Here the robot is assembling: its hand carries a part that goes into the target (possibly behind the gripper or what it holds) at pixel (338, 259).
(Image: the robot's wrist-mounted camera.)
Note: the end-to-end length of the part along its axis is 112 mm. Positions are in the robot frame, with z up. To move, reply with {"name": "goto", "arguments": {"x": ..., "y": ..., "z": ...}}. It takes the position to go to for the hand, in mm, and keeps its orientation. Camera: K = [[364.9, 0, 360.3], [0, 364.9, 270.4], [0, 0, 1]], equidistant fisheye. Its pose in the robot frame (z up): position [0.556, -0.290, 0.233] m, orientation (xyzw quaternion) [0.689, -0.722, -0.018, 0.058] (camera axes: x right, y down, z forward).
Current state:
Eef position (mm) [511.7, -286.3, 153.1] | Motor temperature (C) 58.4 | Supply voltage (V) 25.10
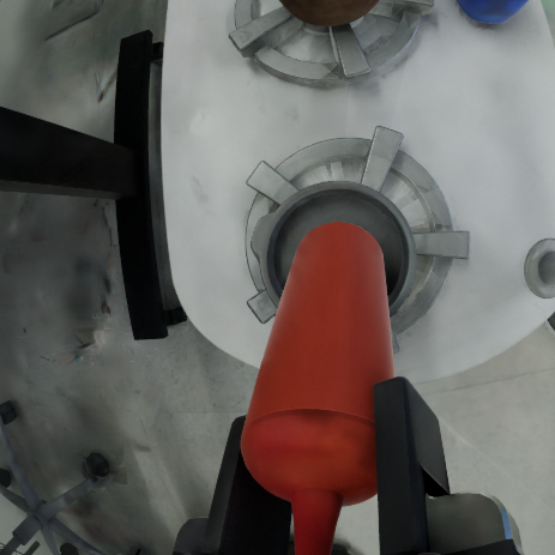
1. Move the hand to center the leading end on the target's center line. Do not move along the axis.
{"name": "goto", "arguments": {"x": 511.3, "y": -285.7, "z": 153.1}}

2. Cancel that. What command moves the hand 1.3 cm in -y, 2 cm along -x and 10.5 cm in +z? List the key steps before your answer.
Now at [511.7, -286.3, 153.1]
Move by [-20.0, -13.0, 105.0]
x: 511.7 - 20.0 = 491.7
y: -286.3 - 13.0 = -299.3
z: 153.1 + 105.0 = 258.1
Final answer: {"name": "goto", "arguments": {"x": 491.7, "y": -299.3, "z": 258.1}}
